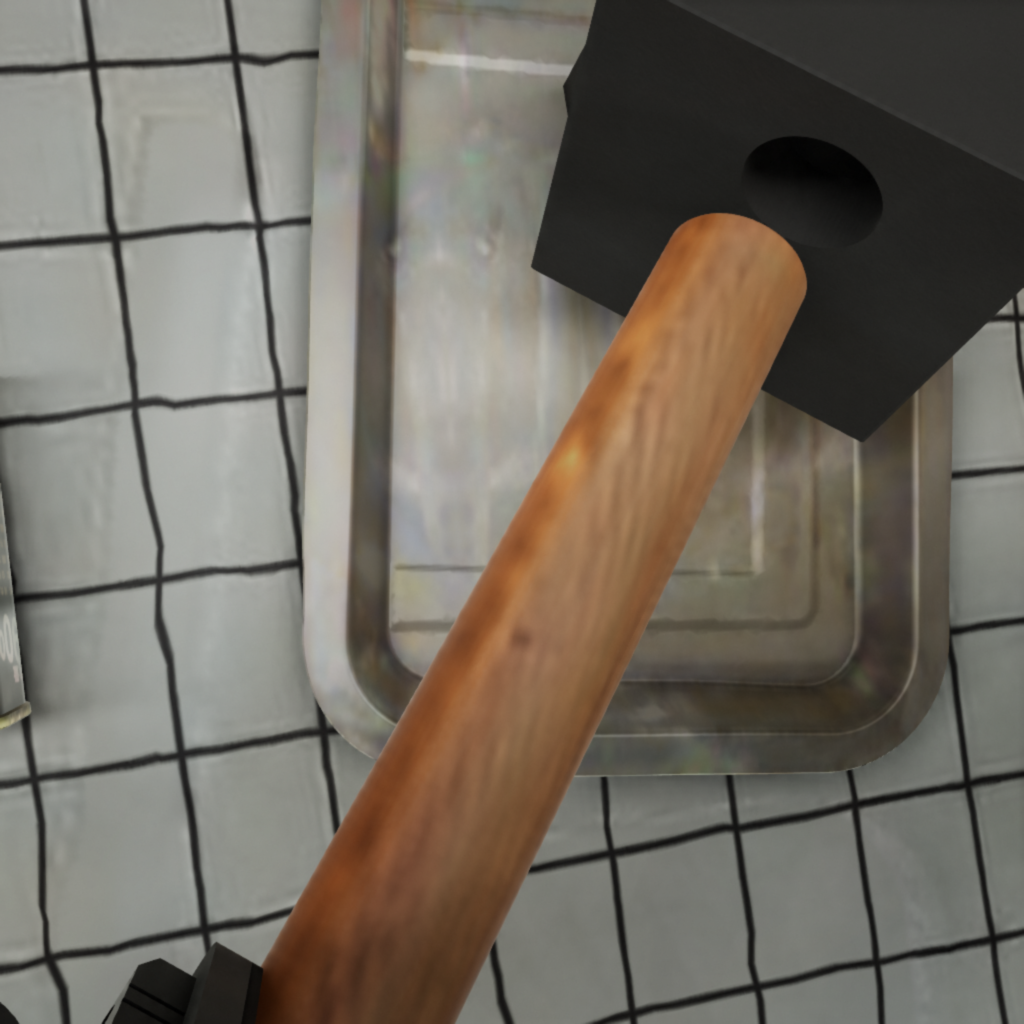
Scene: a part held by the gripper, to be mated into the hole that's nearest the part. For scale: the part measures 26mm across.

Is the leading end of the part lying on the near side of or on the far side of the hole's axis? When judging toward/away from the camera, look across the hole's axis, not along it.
Near side
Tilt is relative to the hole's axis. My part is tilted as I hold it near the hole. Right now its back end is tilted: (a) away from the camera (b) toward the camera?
b
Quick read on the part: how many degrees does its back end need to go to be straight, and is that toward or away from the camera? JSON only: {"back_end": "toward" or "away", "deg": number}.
{"back_end": "away", "deg": 4}
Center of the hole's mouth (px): [810, 194]
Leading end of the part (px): [738, 266]
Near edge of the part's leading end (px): [761, 219]
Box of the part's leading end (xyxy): [670, 209, 809, 318]
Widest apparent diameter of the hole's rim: 147 px
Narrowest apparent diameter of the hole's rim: 103 px
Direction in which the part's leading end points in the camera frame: [0.45, -0.79, 0.42]
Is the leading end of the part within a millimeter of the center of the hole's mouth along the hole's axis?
No
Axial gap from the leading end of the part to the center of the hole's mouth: 22.6 mm
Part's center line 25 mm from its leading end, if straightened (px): [680, 373]
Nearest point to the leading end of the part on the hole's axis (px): [763, 283]
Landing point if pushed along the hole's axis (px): [785, 178]
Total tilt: 4°
